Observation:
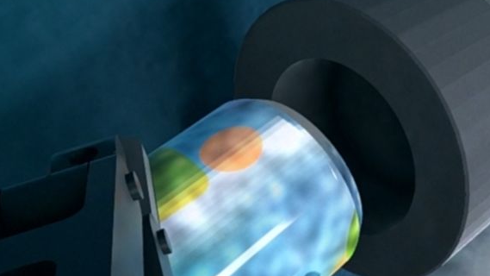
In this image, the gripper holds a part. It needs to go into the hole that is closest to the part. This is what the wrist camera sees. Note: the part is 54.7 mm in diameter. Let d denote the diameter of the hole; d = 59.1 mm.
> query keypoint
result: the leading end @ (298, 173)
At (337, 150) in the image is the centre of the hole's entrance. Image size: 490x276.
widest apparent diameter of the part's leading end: 175 px
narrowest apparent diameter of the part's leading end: 85 px
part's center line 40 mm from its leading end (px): (190, 258)
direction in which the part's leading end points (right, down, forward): [0.65, -0.56, 0.52]
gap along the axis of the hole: 23.5 mm
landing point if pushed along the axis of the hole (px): (352, 141)
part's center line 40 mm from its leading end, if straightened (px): (187, 240)

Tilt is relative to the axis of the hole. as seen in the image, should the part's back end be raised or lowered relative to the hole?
it should be raised.

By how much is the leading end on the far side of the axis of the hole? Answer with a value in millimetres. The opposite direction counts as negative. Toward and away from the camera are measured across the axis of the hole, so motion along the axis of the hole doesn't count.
-7.9

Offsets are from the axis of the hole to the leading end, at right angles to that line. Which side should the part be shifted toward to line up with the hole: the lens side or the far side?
the far side

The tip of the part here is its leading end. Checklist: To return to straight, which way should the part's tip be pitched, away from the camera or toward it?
The tip should be pitched 7° away from the camera.

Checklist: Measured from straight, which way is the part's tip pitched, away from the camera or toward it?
The tip is pitched 7° toward the camera.
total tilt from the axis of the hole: 10°
